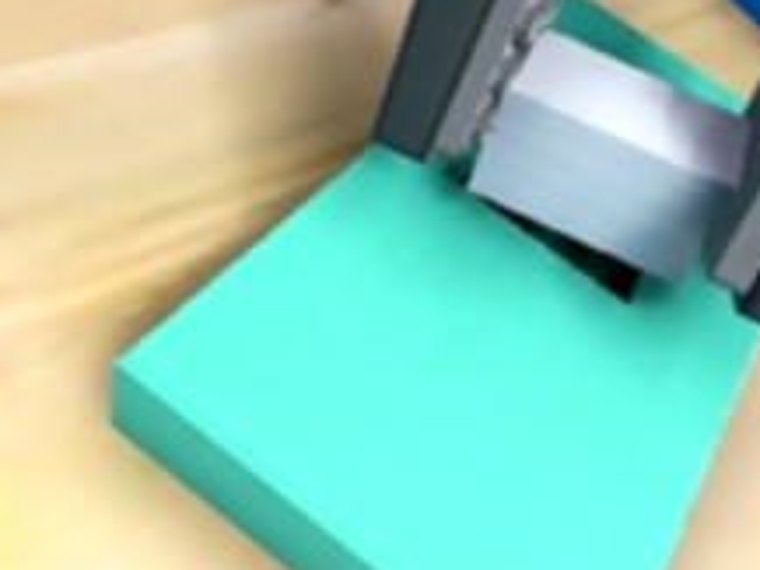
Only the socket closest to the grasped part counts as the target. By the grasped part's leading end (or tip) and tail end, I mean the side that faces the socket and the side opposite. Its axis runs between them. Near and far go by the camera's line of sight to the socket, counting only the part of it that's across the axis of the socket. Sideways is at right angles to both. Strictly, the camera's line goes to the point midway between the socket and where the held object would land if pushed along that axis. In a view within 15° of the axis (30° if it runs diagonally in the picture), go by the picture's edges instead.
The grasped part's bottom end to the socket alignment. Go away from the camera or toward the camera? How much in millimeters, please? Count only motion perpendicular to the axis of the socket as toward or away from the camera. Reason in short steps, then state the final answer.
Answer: Leading end at (585, 200), socket at (560, 205)
Gap along the axis ≈ 4.2 mm
Pushed straight in, it lands at (568, 228)
Its miss has a component of 15.5 px toward the camera
Scale that way ≈ 7.51 px/mm
Offset = 15.5 / 7.51 = 2.1 mm
So: 2.1 mm away
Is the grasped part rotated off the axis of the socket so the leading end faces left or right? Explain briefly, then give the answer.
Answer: Leading end at (585, 200)
10 mm back along its center line: (628, 120)
If it were straight, that would be at (633, 126)
The difference has a component of 7.0 px left
At about 12.15 px/mm, that's 7.0 / 12.15 = 0.6 mm
Its tail end leans asin(0.6 / 10) = 3° that way, so its leading end points right
So: Right
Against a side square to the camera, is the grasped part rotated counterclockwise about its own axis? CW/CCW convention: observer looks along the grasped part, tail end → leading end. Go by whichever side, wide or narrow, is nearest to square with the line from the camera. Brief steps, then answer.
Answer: Across its leading end, its midline runs from (484, 154) to (687, 247)
Square to the camera, that would run from (488, 148) to (685, 253)
So it's rolled about 5° counterclockwise
So: Yes
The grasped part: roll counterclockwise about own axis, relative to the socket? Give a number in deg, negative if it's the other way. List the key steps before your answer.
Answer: Across its leading end, its midline runs from (484, 154) to (687, 247)
Matched to the socket, that would run from (493, 142) to (681, 261)
So it's rolled about 12° counterclockwise
So: +12
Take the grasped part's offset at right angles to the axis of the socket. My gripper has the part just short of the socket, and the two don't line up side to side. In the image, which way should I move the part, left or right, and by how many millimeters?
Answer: Left, 1.8 mm
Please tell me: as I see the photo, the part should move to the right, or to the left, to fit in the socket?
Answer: To the left
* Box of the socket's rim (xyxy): [442, 117, 671, 305]
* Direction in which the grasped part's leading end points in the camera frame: [-0.31, 0.71, 0.63]
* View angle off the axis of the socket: 46°
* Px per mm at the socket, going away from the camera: 7.4
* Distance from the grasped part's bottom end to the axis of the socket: 2.7 mm
